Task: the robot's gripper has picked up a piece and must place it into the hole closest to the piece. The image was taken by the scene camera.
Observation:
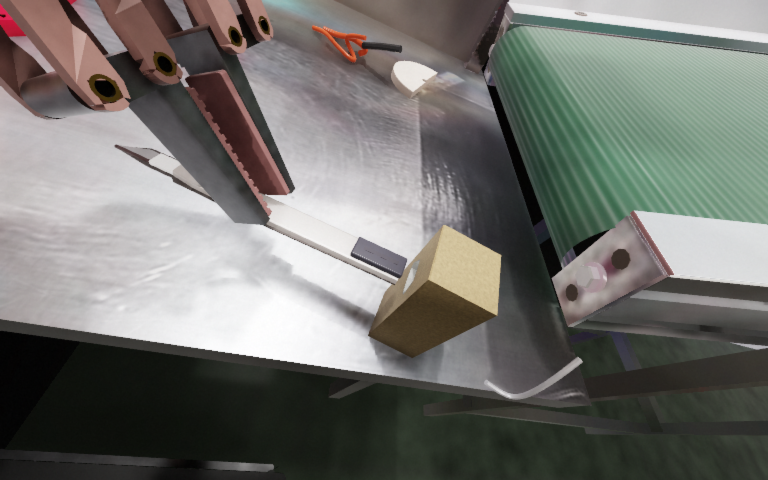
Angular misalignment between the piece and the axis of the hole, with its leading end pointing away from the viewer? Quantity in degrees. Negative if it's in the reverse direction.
-3

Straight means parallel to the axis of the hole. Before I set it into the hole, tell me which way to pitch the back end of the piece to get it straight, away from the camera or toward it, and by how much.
Toward the camera by 3°

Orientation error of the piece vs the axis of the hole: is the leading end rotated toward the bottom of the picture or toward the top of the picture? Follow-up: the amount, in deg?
3° up

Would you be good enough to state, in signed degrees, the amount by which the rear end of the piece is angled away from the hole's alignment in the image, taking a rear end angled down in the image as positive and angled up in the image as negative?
+3°

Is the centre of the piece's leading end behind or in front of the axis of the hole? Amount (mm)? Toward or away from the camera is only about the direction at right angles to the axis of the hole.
Hard to tell from this view: somewhere between 9.0 mm in front and 2.0 mm behind. A closer look or another angle would help.

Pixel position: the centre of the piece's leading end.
[402, 270]

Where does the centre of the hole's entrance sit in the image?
[411, 274]

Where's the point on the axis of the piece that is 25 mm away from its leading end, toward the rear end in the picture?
[358, 250]

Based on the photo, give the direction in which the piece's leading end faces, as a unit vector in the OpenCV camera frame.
[0.91, 0.42, 0.02]

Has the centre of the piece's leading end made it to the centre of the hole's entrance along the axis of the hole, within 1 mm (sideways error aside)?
No

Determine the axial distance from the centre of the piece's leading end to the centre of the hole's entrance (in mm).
5.2

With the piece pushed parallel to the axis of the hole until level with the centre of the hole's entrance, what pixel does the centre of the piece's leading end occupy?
[411, 275]
